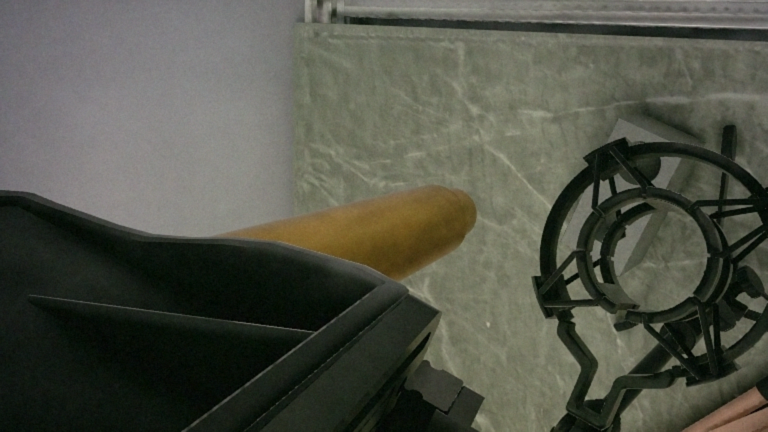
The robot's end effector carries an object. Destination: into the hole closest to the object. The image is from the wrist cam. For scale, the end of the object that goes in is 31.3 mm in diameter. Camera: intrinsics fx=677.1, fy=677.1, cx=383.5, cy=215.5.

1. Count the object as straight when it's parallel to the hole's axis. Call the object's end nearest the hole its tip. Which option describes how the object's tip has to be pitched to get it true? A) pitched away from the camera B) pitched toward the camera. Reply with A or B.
B
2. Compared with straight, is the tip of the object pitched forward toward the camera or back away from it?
The tip is pitched back away from the camera.
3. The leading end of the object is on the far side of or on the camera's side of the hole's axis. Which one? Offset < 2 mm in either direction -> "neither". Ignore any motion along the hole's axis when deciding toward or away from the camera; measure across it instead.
neither
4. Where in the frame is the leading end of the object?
[453, 212]
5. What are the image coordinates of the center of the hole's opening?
[638, 163]
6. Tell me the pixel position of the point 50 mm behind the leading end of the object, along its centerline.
[403, 232]
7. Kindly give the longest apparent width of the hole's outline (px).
45 px
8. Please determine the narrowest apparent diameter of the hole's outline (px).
44 px
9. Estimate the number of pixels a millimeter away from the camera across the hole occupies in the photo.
1.4
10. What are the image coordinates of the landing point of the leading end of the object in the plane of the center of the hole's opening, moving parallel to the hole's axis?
[635, 156]
